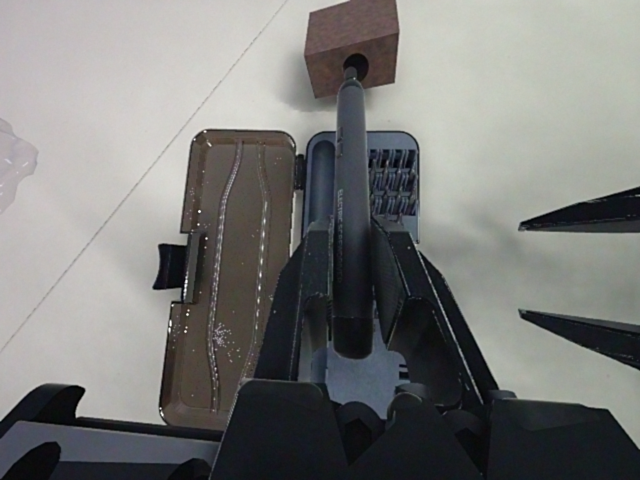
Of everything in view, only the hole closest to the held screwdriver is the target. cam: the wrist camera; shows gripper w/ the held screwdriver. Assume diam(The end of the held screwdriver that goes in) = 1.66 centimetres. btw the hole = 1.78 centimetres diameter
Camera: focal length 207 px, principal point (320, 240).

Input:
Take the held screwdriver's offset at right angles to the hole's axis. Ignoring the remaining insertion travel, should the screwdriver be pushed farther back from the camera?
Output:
Yes.

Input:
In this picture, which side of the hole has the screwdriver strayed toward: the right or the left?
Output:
It has strayed toward the left.
